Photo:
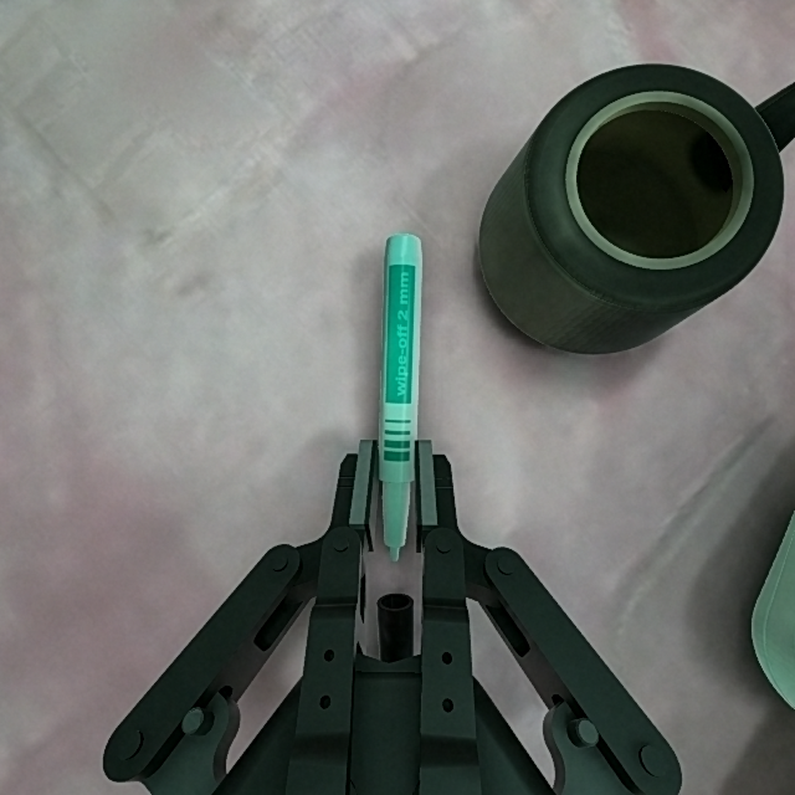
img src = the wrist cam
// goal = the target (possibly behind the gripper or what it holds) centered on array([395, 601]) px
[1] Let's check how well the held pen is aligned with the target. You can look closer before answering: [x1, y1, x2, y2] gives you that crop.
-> [320, 480, 470, 630]
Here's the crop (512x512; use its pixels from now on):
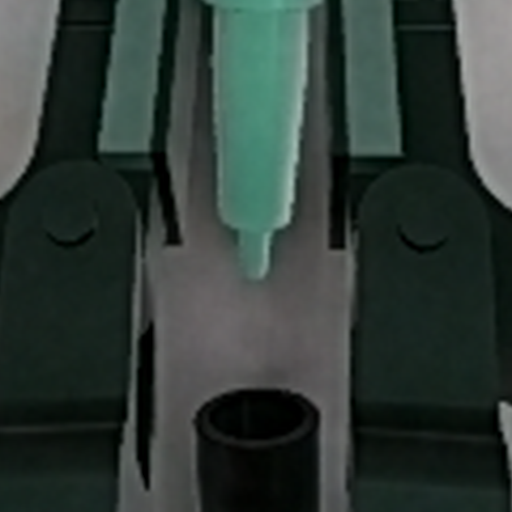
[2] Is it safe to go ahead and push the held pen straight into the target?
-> Not yet. Tilt the held pen's back end 3° left and 6° to the far side, pivoting on its leading end. Move the held pen 1.7 mm to the near side. Then slide it straight in.
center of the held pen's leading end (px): (253, 277)
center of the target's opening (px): (257, 416)
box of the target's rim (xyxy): [209, 393, 305, 440]
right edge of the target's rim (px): (305, 414)
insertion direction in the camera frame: [0.02, 1.00, -0.05]
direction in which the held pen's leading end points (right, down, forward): [-0.03, 1.00, 0.05]
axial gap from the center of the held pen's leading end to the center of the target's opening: 16.7 mm
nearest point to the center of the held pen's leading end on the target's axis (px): (254, 282)
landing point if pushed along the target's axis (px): (256, 409)
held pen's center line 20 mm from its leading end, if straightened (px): (249, 120)
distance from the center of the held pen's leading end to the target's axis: 1.7 mm
